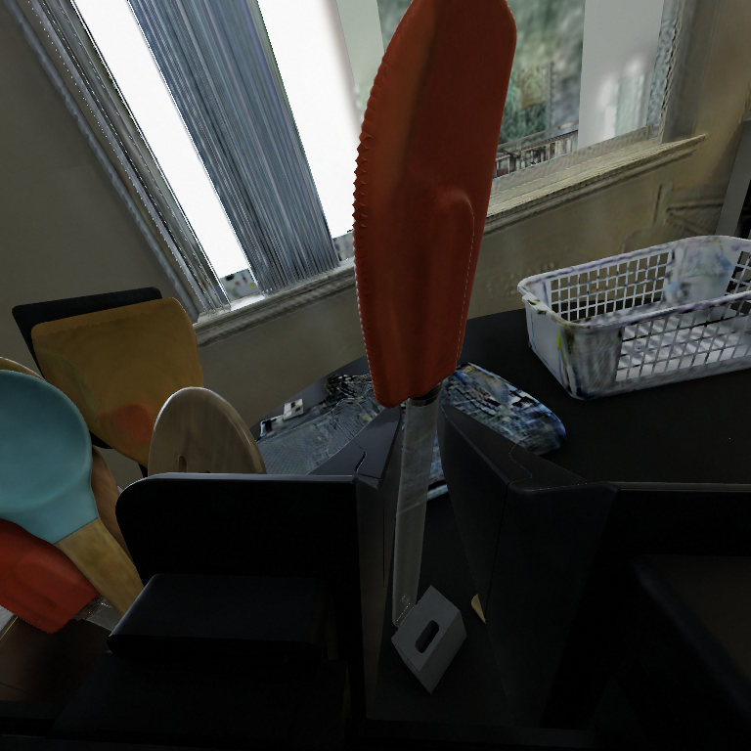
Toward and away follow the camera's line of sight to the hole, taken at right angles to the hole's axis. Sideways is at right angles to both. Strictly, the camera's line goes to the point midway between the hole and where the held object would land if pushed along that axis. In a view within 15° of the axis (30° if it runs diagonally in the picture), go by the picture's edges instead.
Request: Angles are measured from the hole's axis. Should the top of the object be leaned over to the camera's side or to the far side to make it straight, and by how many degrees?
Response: To the far side, 7.6 degrees.
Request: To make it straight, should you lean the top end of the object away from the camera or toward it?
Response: away
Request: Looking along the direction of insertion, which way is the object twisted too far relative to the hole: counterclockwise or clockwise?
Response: counterclockwise
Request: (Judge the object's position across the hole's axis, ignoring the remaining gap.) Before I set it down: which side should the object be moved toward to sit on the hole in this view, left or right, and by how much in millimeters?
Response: Right, 7 millimeters
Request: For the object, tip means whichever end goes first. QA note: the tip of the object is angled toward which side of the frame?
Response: Left
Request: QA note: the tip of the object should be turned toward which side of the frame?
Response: Right
